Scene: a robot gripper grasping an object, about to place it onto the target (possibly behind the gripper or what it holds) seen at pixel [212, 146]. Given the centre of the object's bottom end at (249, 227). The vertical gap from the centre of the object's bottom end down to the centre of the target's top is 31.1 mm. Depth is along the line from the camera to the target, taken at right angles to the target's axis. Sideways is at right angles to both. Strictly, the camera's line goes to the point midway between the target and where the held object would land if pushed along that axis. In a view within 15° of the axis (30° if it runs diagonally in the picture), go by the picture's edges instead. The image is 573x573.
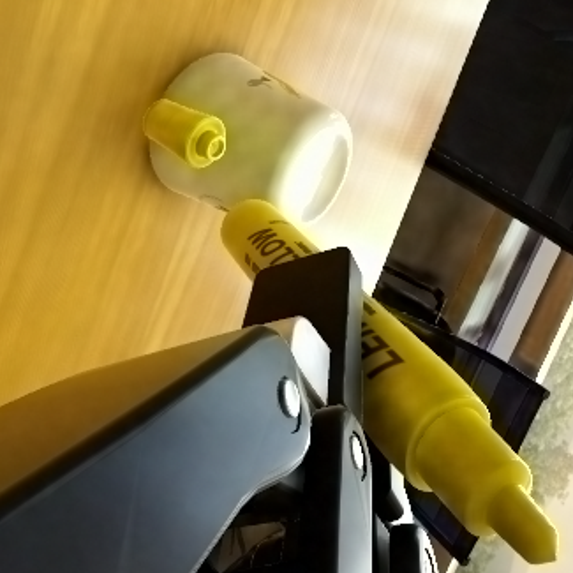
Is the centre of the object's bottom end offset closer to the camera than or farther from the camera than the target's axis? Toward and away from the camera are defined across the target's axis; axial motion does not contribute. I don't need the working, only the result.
Closer
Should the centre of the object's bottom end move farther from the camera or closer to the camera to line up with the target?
Farther
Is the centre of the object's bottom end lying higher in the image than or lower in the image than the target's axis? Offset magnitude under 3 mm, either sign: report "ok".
Lower
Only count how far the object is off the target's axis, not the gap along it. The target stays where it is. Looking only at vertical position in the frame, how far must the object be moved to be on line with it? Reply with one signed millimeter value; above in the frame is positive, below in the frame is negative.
+16.4 mm
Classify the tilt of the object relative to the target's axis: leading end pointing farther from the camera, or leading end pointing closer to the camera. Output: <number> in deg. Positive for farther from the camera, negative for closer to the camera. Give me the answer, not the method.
30
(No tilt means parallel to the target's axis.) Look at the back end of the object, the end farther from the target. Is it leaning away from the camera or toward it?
Toward it
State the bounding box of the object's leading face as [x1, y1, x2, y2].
[219, 197, 278, 256]
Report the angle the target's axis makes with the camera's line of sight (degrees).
50
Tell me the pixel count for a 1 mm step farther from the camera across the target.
2.0
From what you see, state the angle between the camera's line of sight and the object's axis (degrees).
28
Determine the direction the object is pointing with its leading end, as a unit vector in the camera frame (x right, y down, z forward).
[-0.40, -0.22, 0.89]
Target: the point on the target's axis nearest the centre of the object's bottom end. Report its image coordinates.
(282, 182)
